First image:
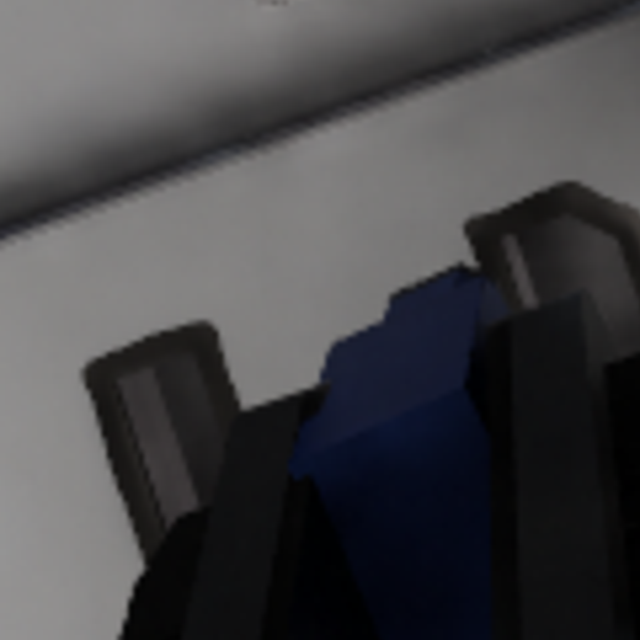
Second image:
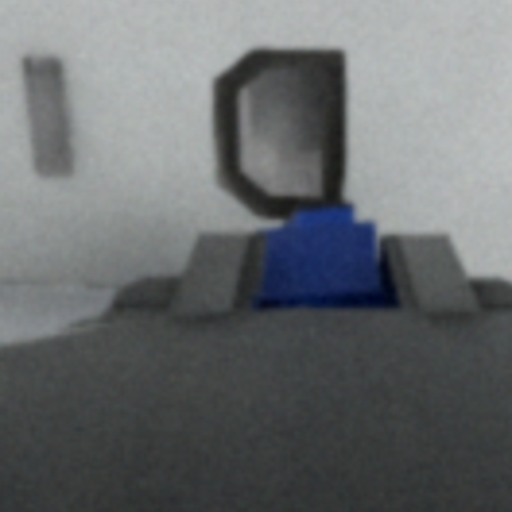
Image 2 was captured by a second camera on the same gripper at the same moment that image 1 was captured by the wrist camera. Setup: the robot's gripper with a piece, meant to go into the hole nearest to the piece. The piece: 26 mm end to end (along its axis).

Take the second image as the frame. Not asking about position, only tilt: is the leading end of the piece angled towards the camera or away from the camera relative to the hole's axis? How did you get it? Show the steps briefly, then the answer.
Leading end at [323, 272]
10 mm back along its center line: [323, 314]
If it were straight, that would be at [316, 329]
The difference has a component of 14.8 px towards the camera
At about 7.47 px/mm, that's 14.8 / 7.47 = 2.0 mm
Its tail end leans asin(2.0 / 10) = 12° that way, so its leading end points away from the camera
So: Away
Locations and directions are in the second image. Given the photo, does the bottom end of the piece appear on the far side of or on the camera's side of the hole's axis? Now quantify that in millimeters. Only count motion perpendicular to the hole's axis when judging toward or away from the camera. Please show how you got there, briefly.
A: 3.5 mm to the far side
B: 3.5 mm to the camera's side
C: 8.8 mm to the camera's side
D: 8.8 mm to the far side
The second image: leading end at [323, 272], hole at [280, 135]
The first image: leading end at [482, 363], hole at [585, 319]
Let g be the gap along the axis, d the offset away from the second image's camera, and s the offset to the right in the second image
s ≈ 6.9 mm
In the second image it looks 14.1 mm out along the axis: 0.54 g + 0.84 d - 0.03 s = 14.1
In the first image it looks 3.7 mm out along the axis: 0.24 g - 0.93 d + 0.28 s = 3.7
Solving: g = 21.0 mm, d = 3.5 mm
So: A
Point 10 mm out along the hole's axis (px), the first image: [583, 349]
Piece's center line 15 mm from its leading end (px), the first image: [464, 467]
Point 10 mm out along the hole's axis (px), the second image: [272, 181]
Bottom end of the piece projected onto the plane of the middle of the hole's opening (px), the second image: [335, 168]
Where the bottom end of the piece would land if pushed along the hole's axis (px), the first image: [500, 298]
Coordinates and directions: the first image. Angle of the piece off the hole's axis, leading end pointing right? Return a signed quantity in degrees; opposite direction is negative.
0
